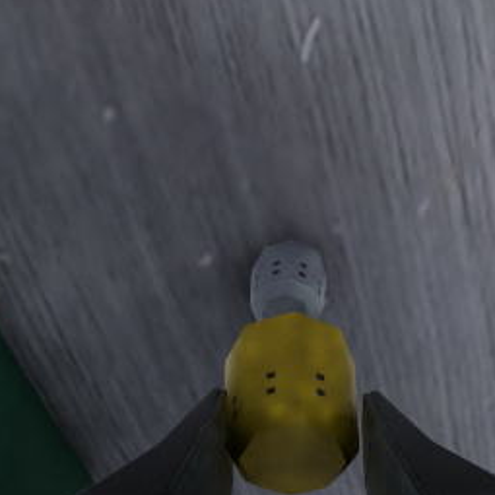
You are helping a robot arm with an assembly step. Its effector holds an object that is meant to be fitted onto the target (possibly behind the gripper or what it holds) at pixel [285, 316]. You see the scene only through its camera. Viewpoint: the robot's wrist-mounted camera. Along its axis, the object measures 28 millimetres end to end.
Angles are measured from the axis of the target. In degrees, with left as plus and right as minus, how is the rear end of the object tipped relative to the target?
-4°
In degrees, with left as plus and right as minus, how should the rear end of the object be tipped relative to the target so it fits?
+4°
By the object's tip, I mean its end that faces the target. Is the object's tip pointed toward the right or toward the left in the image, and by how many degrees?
Toward the left, 4°
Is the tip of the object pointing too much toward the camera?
Yes
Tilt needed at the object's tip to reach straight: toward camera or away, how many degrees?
Away, 5°
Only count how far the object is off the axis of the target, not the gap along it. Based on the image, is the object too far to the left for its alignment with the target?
No
